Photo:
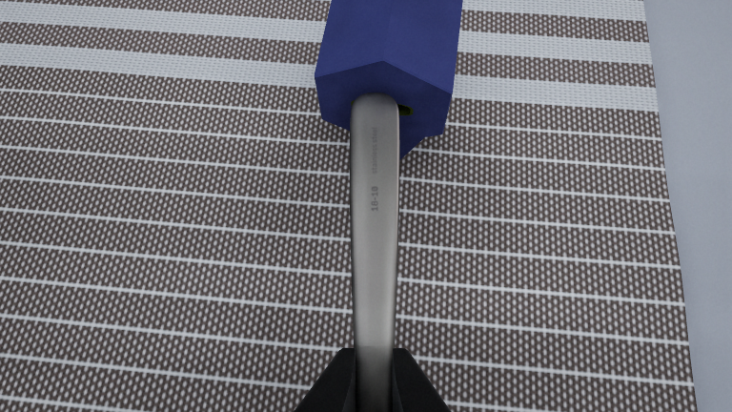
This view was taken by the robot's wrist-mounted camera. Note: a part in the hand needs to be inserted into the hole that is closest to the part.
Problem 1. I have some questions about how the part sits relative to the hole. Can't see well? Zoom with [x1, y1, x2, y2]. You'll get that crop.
[240, 70, 480, 310]
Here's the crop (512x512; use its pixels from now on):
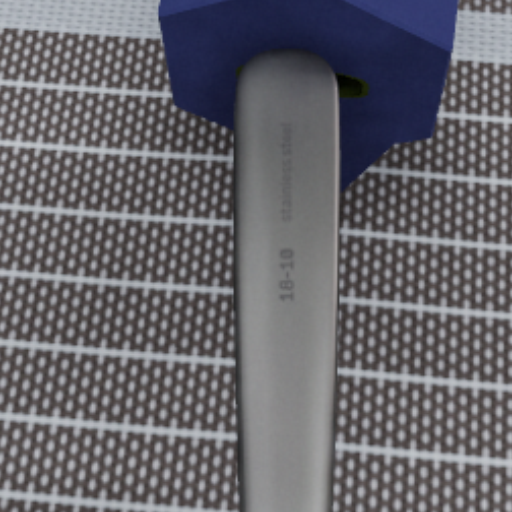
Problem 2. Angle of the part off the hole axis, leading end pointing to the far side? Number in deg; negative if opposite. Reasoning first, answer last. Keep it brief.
If it were straight, the part would be seen about 56° from end-on
It's seen about 52° from end-on
Its rear end leans 56 - 52 = 4° to the near side, so its leading end points to the far side
Answer: 4
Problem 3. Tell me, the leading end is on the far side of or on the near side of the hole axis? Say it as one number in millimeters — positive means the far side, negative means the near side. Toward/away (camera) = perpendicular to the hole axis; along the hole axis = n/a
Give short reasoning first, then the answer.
Leading end at (287, 50), hole at (302, 81)
Gap along the axis ≈ 0.2 mm
Pushed straight in, it lands at (287, 49)
Its miss has a component of 29.1 px to the near side
Scale that way ≈ 4.21 px/mm
Offset = 29.1 / 4.21 = 6.9 mm
Answer: -6.9
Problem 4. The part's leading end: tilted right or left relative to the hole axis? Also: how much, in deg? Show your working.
Leading end at (287, 50)
50 mm back along its center line: (285, 414)
If it were straight, that would be at (222, 417)
The difference has a component of 61.4 px right
At about 8.89 px/mm, that's 61.4 / 8.89 = 6.9 mm
Its rear end leans asin(6.9 / 50) = 8° that way, so its leading end points left
Answer: Left, 8°
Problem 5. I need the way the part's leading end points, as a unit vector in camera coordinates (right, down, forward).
[0.01, -0.90, 0.43]
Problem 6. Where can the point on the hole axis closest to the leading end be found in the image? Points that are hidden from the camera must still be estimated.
(302, 82)
